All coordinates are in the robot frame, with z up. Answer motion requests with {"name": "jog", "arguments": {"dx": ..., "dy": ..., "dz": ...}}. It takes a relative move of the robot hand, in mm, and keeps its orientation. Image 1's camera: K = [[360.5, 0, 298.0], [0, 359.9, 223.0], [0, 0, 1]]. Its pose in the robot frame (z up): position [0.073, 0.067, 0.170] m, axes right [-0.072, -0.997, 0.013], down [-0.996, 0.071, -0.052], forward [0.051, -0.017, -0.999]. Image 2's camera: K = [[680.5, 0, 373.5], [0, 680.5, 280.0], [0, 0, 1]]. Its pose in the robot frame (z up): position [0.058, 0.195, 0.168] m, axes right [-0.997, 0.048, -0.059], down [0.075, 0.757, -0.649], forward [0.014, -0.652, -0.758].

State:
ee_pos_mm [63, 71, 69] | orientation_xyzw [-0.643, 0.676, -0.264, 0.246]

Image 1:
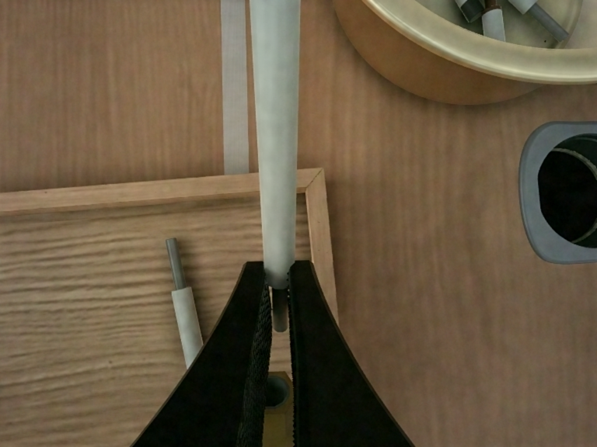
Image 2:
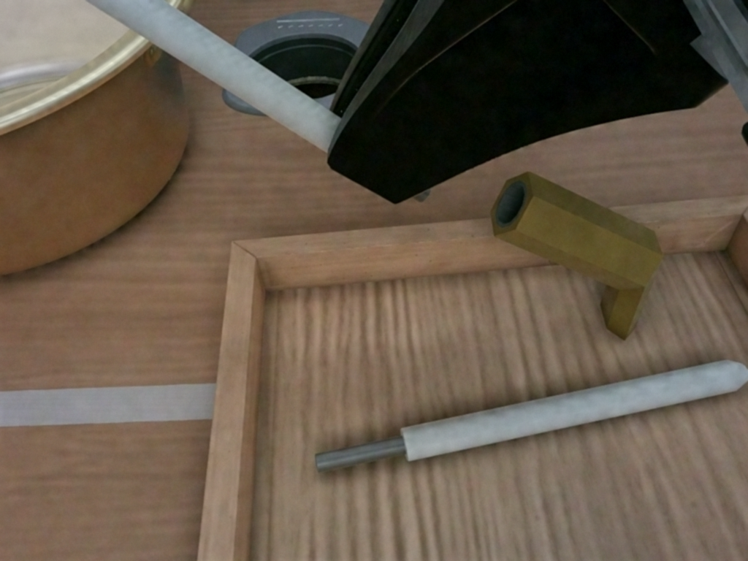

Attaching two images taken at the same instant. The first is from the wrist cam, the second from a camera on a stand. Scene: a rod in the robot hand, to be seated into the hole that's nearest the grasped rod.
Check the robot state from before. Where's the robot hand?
[63, 71, 69]
